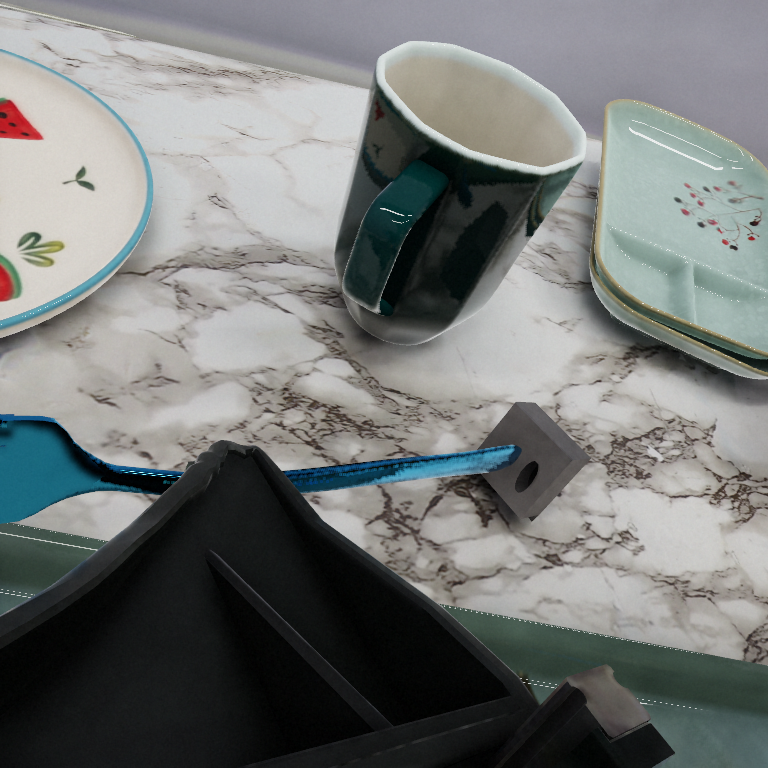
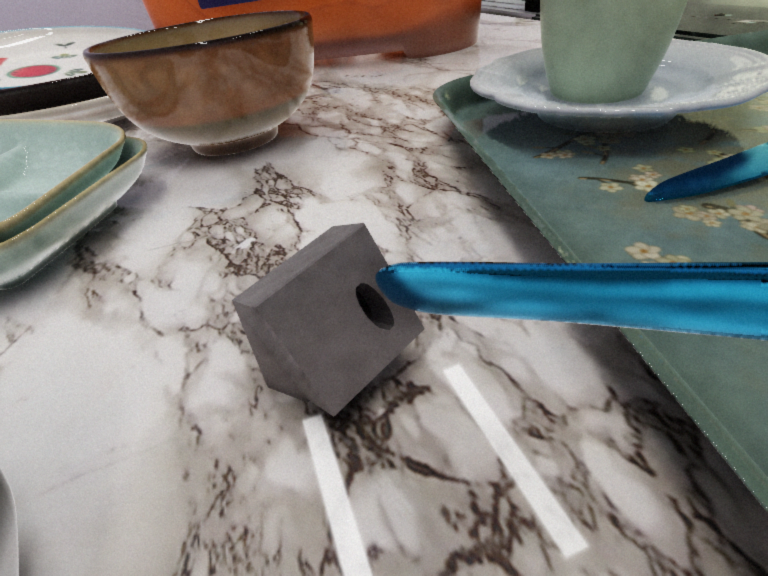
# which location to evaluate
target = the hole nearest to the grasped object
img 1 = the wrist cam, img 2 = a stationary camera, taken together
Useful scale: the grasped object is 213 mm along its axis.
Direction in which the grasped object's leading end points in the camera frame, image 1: [0.64, 0.03, 0.76]
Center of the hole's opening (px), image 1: (526, 476)
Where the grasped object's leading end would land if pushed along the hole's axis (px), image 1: (536, 454)
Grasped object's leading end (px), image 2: (381, 287)
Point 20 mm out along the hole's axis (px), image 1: (500, 480)
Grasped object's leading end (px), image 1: (517, 456)
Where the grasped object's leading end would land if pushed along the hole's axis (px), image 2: (347, 283)
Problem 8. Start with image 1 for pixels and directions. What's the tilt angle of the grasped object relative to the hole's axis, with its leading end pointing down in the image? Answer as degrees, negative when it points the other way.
-1
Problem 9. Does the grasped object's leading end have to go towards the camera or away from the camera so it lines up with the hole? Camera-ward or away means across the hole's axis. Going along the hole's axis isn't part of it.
Away
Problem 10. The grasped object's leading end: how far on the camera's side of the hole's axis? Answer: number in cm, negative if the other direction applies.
+0.6
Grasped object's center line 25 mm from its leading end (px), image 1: (481, 459)
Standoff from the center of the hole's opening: 1.5 cm
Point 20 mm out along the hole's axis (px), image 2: (426, 317)
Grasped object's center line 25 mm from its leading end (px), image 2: (468, 296)
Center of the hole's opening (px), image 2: (375, 307)
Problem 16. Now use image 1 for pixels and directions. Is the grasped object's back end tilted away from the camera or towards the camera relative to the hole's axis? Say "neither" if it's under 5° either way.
neither
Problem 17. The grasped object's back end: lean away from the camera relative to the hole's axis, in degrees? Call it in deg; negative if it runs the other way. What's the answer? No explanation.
0
